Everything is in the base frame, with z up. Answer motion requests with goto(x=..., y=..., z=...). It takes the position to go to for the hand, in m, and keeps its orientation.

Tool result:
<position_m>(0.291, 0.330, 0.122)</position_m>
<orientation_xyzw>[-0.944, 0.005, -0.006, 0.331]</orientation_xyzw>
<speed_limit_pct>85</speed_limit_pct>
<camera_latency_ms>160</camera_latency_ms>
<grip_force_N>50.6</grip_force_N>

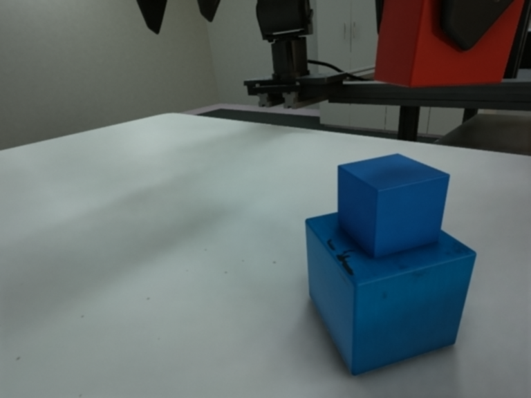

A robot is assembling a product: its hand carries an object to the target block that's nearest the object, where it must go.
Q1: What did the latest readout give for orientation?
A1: [-0.944, 0.005, -0.006, 0.331]

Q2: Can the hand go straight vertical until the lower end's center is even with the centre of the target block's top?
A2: goto(x=0.291, y=0.330, z=0.092)
